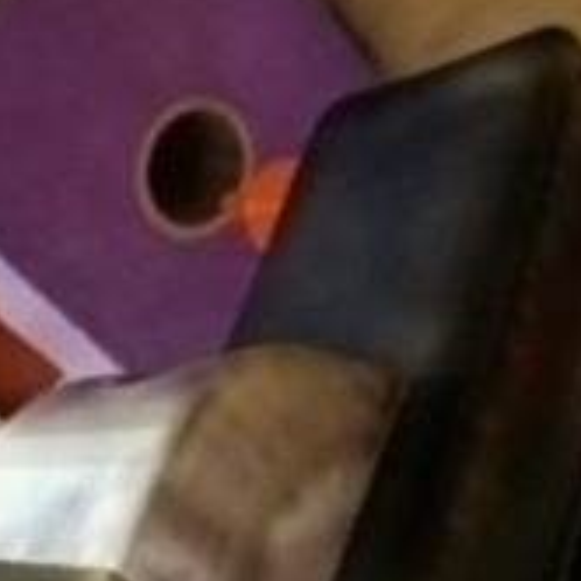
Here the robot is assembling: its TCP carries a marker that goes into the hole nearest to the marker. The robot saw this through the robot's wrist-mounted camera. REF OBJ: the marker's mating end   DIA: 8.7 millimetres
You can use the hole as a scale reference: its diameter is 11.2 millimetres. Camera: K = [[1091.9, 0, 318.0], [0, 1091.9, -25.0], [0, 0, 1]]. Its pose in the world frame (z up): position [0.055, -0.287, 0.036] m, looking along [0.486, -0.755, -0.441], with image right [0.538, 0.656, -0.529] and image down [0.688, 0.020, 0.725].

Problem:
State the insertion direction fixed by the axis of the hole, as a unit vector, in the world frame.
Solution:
[0.00, -1.00, 0.00]
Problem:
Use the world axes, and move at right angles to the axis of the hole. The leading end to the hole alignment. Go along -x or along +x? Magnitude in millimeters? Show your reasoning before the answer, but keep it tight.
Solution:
Move down in the image ≈ -2.4 mm, along [0.40, 0.00, 0.91]
Move farther from the camera ≈ -2.9 mm, along [0.91, 0.00, -0.40]
x: -2.4 × 0.4 + -2.9 × 0.91 = -3.6 mm
Answer: 3.6 mm -x
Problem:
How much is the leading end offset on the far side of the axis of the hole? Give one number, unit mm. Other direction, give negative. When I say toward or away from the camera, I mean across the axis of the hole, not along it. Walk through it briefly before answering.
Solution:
Leading end at (227,203), hole at (197,167)
Gap along the axis ≈ 2.3 mm
Pushed straight in, it lands at (213,199)
Its miss has a component of 24.2 px farther from the camera
Scale that way ≈ 8.38 px/mm
Offset = 24.2 / 8.38 = 2.9 mm
Answer: 2.9
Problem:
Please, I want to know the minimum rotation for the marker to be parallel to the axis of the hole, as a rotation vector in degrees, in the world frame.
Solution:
[3, 0, -9]
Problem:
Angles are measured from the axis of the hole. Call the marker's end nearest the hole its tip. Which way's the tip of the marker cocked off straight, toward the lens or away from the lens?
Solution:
Away
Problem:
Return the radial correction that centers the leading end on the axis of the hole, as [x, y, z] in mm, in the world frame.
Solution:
[-3.6, 0.0, -1.1]
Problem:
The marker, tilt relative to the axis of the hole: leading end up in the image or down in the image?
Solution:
down
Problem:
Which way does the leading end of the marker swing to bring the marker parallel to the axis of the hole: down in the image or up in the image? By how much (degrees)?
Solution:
7° up
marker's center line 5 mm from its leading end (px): (256,205)
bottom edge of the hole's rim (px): (179,226)
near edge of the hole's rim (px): (149,153)
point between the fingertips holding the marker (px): (548,190)
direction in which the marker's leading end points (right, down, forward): [-0.60, 0.13, 0.79]
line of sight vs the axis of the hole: 36°
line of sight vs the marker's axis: 32°
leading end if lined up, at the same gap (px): (211,171)
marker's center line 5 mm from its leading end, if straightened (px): (260,213)
